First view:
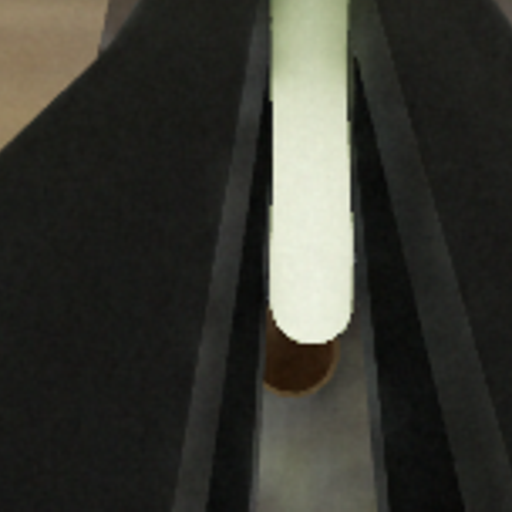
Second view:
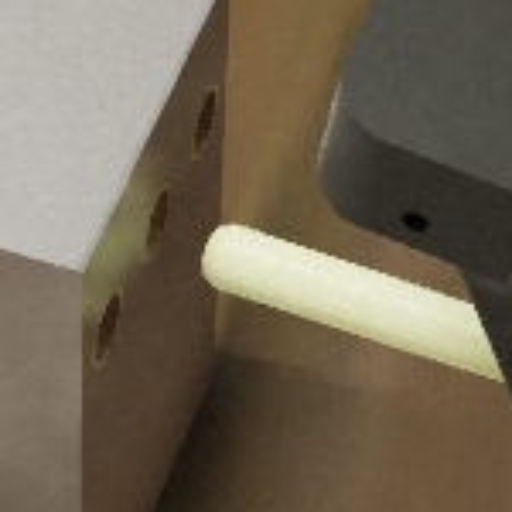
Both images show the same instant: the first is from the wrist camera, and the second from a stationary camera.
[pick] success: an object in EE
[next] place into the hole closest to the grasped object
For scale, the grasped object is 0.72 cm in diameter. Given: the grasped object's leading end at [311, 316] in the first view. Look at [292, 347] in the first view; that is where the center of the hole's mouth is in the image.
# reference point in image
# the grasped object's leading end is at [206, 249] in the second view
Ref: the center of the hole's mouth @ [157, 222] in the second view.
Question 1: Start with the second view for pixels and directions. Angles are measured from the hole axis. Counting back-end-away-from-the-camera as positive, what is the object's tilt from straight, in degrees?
3 degrees

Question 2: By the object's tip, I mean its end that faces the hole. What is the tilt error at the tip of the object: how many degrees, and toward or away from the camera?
3° toward the camera

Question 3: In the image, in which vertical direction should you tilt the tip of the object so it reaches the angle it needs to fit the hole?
Down

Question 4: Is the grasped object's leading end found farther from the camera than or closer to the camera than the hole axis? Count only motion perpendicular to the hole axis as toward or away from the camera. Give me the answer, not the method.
Closer

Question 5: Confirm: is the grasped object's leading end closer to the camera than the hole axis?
Yes
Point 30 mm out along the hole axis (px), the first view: [287, 171]
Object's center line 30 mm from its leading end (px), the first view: [309, 105]
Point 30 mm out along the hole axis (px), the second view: [417, 297]
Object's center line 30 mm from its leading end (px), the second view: [468, 337]
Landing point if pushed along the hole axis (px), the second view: [151, 233]
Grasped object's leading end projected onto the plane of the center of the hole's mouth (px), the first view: [311, 350]

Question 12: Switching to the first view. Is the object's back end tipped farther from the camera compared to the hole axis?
Yes

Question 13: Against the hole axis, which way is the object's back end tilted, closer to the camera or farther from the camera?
Farther
